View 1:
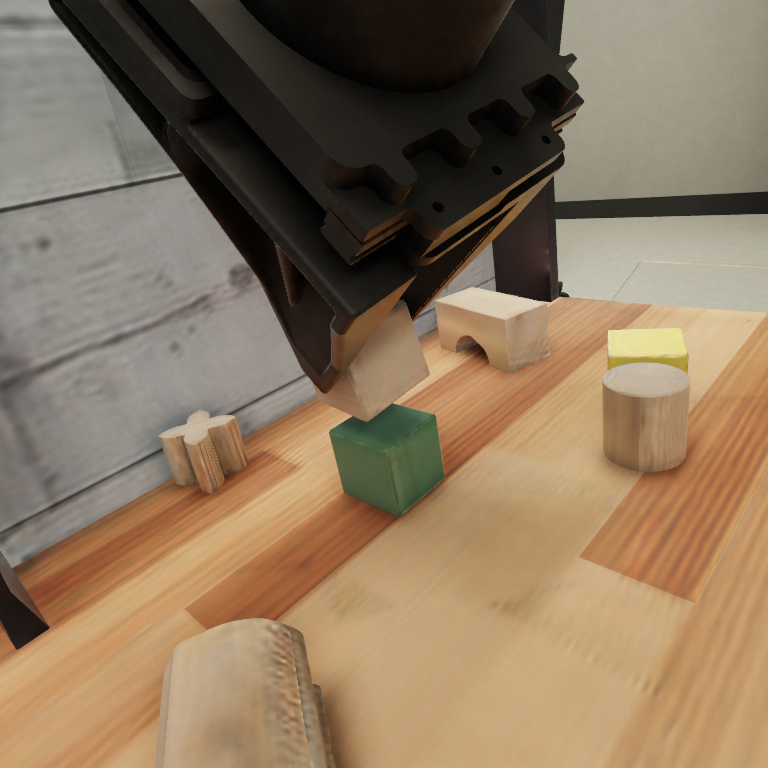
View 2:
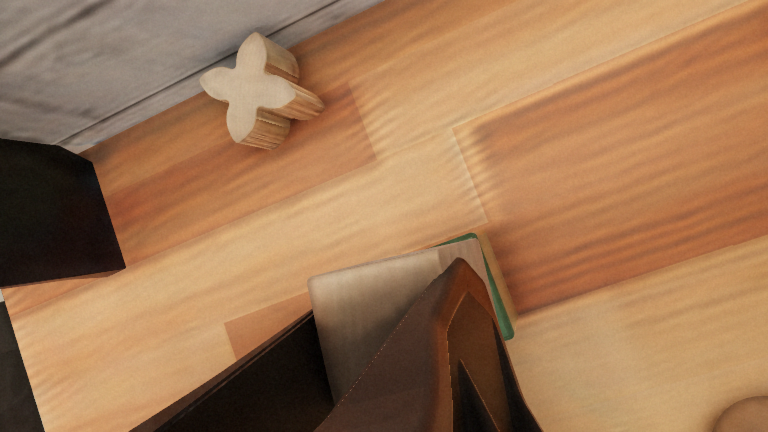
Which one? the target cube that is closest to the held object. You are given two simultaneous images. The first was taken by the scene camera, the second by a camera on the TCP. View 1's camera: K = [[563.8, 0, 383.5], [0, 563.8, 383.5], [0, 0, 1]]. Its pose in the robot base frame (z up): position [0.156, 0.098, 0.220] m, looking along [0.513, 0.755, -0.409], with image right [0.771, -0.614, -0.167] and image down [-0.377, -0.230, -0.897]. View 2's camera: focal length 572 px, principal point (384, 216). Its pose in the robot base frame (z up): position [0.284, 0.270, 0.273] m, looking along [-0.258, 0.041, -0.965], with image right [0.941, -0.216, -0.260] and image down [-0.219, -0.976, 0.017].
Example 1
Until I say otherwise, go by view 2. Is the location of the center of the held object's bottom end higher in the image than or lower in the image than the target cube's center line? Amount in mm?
0.4 mm higher
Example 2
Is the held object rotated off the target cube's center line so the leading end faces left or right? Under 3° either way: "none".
right
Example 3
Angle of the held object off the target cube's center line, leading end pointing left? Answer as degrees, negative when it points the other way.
-9
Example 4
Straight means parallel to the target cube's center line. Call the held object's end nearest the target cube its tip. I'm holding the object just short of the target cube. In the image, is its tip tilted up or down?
Up
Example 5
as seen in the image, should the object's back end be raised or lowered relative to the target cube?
it should be raised.
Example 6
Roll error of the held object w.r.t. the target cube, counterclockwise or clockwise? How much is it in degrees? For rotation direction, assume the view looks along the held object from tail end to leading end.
8° clockwise
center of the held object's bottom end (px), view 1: (374, 389)
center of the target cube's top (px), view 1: (381, 421)
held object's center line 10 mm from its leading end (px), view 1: (365, 365)
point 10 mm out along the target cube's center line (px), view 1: (376, 397)
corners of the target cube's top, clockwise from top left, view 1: (326, 430), (379, 397), (437, 413), (384, 450)
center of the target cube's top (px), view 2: (444, 302)
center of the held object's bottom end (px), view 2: (434, 309)
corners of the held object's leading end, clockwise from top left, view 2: (367, 261), (478, 237), (508, 361), (393, 376)
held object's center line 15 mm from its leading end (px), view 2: (411, 322)
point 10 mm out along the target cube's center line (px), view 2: (437, 308)
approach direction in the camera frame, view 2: [0.26, -0.02, 0.97]
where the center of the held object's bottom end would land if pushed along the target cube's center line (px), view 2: (443, 300)
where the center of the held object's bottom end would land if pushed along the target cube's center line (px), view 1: (380, 421)
